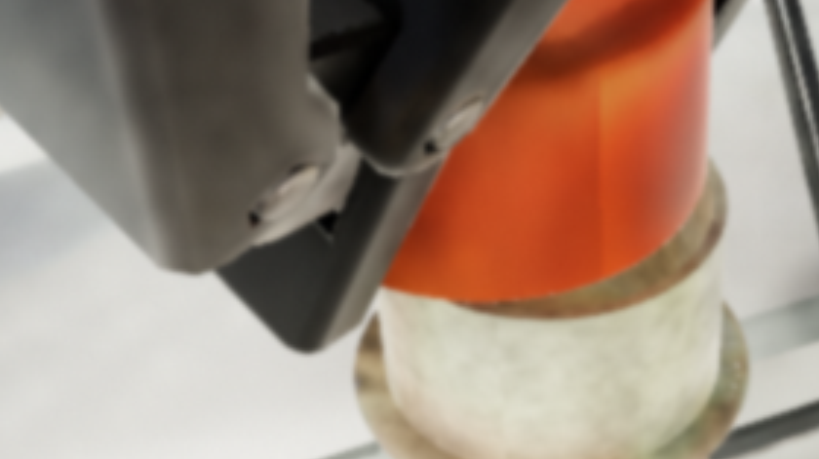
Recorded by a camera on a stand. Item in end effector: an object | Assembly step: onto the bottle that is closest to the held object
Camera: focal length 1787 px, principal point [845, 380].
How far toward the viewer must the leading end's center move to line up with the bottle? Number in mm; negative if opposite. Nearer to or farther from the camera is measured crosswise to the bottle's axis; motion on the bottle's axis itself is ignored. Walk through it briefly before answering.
Leading end at [492, 160], bottle at [549, 198]
Gap along the axis ≈ 9.1 mm
Pushed straight on, it lands at [497, 230]
Its miss has a component of 30.2 px toward the viewer
Scale that way ≈ 6.13 px/mm
Offset = 30.2 / 6.13 = 4.9 mm
So: -4.9

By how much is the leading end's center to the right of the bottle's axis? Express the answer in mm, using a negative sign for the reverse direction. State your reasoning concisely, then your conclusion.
Leading end at [492, 160], bottle at [549, 198]
Gap along the axis ≈ 9.1 mm
Pushed straight on, it lands at [497, 230]
Its miss has a component of 53.7 px to the left
Scale that way ≈ 9.69 px/mm
Offset = 53.7 / 9.69 = 5.5 mm
So: -5.5

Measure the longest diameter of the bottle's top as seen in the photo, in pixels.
361 px

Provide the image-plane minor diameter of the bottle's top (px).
226 px

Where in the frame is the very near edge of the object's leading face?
[497, 304]

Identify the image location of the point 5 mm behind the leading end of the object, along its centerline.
[490, 119]

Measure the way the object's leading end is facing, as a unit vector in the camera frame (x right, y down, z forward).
[-0.08, 0.71, 0.70]

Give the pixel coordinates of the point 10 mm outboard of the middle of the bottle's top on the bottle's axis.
[546, 122]

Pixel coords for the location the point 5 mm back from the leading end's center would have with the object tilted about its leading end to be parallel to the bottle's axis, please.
[490, 119]
